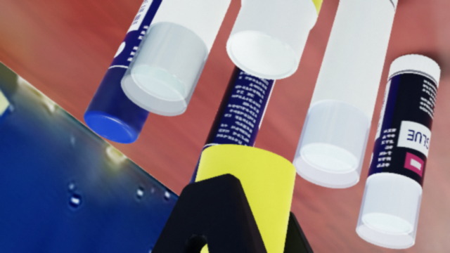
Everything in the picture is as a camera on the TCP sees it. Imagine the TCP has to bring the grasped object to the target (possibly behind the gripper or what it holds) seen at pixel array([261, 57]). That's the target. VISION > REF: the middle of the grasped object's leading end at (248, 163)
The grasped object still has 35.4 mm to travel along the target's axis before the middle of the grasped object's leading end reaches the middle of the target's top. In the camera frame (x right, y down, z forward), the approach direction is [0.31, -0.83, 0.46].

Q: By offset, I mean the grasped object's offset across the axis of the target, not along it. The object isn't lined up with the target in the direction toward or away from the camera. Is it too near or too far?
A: Too near
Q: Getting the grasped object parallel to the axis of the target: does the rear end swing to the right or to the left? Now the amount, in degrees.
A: Left, 7.0°
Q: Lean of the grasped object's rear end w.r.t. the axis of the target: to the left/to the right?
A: Right
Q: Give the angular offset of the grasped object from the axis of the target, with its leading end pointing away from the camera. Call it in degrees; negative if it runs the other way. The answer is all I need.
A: -5.1
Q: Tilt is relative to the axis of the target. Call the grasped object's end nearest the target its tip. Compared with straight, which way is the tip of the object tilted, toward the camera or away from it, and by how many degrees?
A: Toward the camera, 5.1°
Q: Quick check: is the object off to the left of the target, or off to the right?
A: It's off to the right.
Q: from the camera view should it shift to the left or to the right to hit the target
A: to the left
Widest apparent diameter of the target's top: 75 px
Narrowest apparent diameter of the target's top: 44 px
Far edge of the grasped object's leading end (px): (242, 176)
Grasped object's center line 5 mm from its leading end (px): (245, 181)
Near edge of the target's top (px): (268, 34)
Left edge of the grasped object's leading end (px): (202, 152)
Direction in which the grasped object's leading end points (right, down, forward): [0.20, -0.90, 0.38]
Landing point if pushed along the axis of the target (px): (283, 58)
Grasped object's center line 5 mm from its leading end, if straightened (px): (243, 179)
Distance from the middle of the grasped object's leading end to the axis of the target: 7 mm
